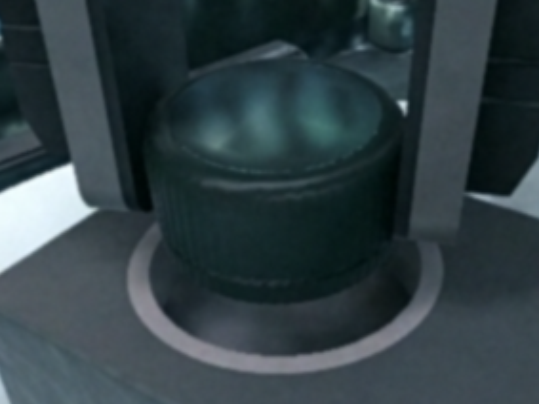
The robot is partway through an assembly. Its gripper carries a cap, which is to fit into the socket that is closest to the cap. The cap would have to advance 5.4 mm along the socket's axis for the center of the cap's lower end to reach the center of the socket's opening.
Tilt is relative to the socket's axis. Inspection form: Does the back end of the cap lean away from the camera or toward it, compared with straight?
The back end leans 3.2° toward the camera.
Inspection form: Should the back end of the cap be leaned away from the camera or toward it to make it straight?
The back end should be leaned 3.2° away from the camera.
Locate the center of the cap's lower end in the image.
(280, 224)
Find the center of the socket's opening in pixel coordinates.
(285, 259)
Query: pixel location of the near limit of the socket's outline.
(290, 355)
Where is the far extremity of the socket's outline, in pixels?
(281, 186)
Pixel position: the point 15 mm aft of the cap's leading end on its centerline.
(275, 117)
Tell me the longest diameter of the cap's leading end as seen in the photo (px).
235 px
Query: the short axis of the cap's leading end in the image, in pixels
147 px
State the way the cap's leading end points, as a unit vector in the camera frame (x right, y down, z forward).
[0.01, 0.74, 0.68]
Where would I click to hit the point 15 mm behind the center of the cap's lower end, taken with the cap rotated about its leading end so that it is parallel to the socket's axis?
(274, 113)
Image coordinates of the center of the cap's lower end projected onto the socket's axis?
(283, 225)
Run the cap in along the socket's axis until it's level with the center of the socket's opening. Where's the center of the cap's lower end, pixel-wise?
(282, 259)
